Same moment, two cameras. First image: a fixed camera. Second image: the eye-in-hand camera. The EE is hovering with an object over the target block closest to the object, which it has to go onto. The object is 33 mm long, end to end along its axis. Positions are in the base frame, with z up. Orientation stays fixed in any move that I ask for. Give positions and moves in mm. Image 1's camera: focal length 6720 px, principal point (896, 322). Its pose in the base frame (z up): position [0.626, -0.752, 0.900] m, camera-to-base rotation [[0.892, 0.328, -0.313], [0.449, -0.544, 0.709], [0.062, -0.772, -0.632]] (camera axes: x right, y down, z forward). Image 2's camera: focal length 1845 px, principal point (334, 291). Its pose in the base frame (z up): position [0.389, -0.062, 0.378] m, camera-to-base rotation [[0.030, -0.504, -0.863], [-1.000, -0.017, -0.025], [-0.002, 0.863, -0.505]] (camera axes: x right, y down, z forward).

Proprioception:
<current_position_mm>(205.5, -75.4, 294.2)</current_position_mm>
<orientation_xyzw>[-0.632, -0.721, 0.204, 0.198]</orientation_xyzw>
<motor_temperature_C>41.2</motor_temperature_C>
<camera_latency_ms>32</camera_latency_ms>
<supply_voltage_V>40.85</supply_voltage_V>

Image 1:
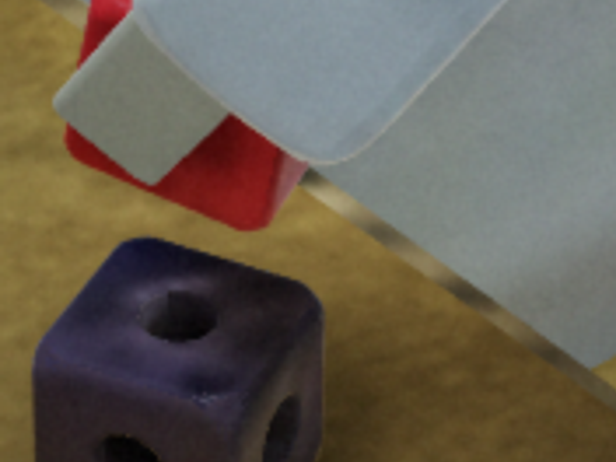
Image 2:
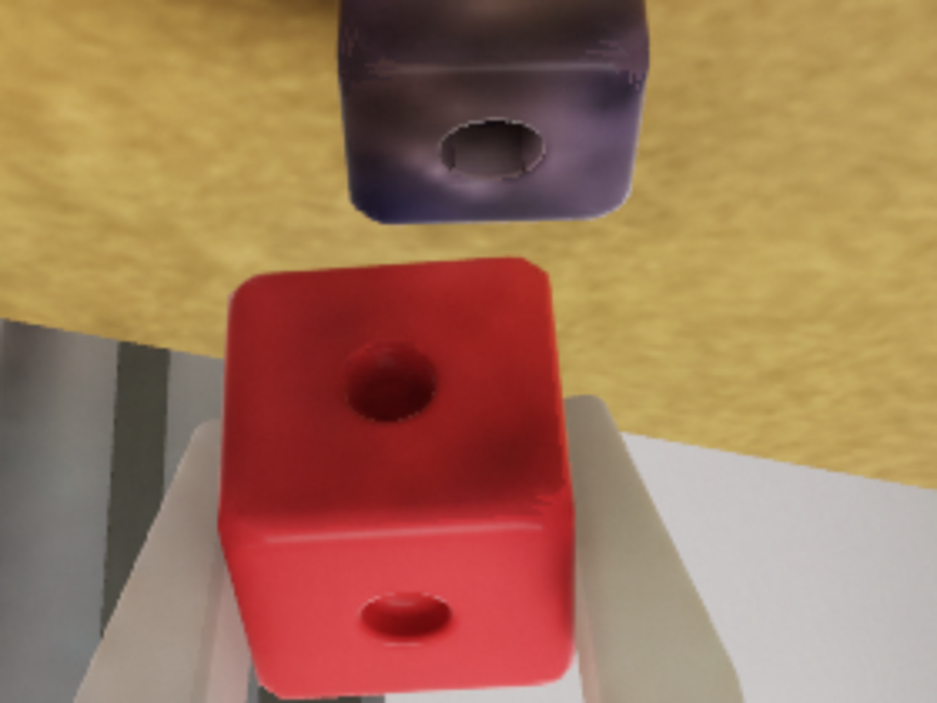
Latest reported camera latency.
32 ms
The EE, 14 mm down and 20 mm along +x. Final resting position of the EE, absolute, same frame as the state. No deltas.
(225.5, -75.4, 280.2)
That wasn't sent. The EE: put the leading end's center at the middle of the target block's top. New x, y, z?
(208.1, -86.6, 269.3)
